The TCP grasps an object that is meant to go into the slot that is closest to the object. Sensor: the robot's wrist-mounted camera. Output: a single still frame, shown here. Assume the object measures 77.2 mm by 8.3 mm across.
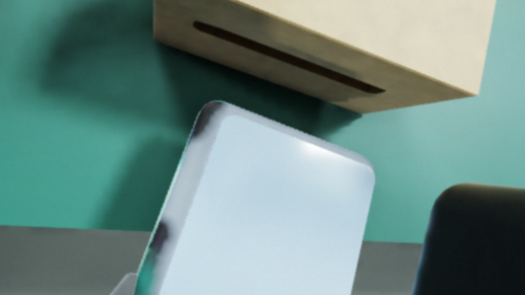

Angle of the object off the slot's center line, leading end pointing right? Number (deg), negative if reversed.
1
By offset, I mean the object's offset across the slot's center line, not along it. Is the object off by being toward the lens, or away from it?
Away from the lens, 10.5 mm.
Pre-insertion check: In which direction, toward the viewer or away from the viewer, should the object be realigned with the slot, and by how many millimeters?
Toward the viewer, 10.5 mm
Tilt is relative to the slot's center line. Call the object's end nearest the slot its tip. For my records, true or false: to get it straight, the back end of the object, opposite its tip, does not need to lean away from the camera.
False
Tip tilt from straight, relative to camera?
8° away from the camera.
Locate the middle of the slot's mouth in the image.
(292, 60)
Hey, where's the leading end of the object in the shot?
(294, 130)
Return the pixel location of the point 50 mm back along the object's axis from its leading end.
(257, 256)
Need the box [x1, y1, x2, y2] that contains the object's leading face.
[213, 98, 370, 158]
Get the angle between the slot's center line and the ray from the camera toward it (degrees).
74°
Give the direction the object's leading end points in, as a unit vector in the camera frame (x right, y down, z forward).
[0.28, -0.89, 0.35]
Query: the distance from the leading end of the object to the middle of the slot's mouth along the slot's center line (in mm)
25.3 mm
